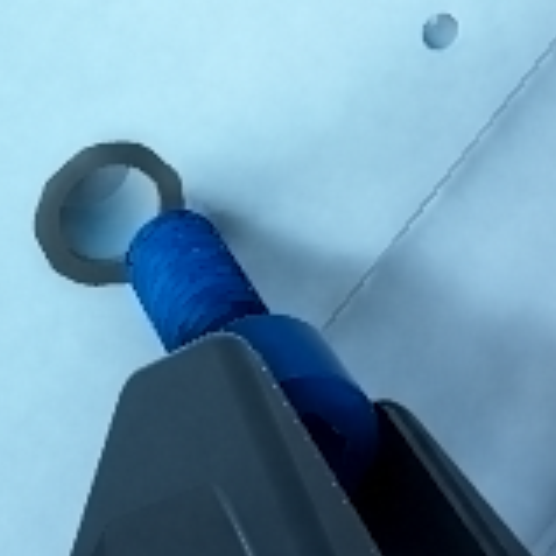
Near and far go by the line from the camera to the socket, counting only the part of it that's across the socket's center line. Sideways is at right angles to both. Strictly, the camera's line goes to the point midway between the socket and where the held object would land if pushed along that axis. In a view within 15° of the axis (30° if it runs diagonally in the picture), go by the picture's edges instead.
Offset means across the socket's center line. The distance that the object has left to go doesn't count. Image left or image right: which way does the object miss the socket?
Image right
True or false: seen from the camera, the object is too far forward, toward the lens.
False
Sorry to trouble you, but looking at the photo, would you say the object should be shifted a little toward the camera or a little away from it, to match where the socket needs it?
toward
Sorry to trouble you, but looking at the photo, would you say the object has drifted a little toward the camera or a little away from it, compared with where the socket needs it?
away
